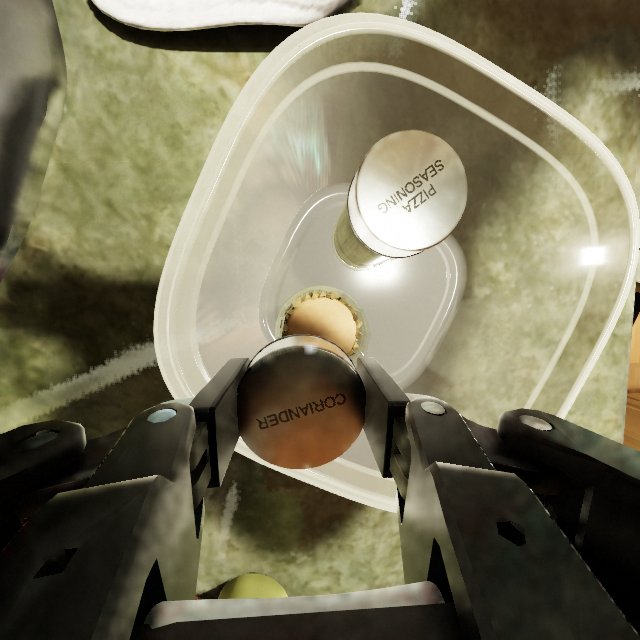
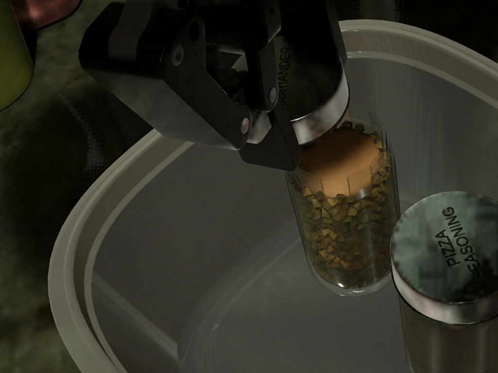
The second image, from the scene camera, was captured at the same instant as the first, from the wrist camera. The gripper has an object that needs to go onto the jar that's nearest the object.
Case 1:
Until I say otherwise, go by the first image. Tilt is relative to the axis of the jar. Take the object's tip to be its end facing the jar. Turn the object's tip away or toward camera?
away
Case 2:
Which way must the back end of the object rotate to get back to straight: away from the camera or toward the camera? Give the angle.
Toward the camera, 3°
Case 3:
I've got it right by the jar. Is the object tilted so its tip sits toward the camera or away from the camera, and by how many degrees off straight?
Tip toward the camera, 3°
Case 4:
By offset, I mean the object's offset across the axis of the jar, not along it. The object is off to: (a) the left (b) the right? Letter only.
a
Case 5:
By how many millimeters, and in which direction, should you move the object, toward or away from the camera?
19 mm toward the camera
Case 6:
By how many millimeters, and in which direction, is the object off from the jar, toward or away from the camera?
19 mm away from the camera
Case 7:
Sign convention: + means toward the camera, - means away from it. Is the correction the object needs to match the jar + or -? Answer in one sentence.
The correction is +.
